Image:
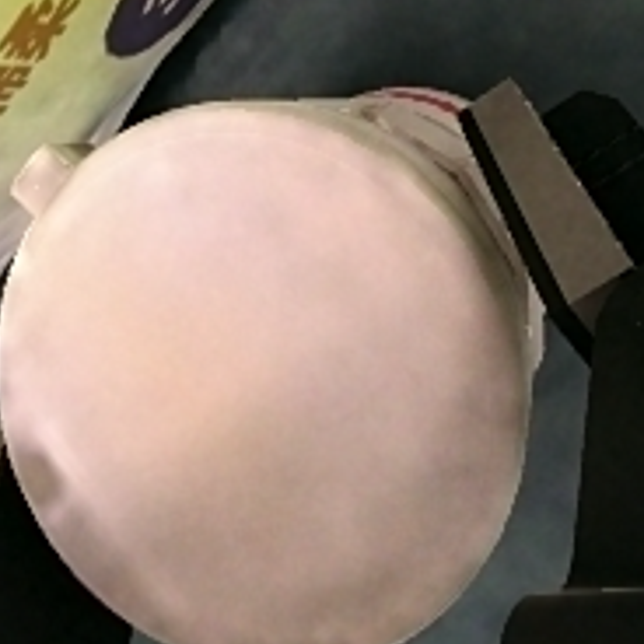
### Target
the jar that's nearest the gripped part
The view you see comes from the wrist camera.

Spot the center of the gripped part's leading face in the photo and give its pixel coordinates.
(275, 346)
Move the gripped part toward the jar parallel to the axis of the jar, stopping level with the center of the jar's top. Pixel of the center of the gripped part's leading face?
(332, 295)
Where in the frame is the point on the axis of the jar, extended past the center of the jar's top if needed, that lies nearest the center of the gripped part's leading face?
(265, 360)
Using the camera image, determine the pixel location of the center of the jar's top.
(323, 307)
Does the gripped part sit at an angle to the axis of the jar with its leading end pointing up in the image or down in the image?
Down
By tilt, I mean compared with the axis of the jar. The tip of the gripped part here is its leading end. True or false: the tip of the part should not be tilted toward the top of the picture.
False
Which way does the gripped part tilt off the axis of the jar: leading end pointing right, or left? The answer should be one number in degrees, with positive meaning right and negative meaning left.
-6
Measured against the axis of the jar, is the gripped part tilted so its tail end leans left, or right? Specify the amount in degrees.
6 degrees right
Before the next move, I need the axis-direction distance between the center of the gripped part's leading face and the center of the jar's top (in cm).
1.8
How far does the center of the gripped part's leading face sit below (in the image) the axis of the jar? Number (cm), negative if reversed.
-0.2
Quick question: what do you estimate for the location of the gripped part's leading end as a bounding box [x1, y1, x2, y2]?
[56, 100, 532, 603]
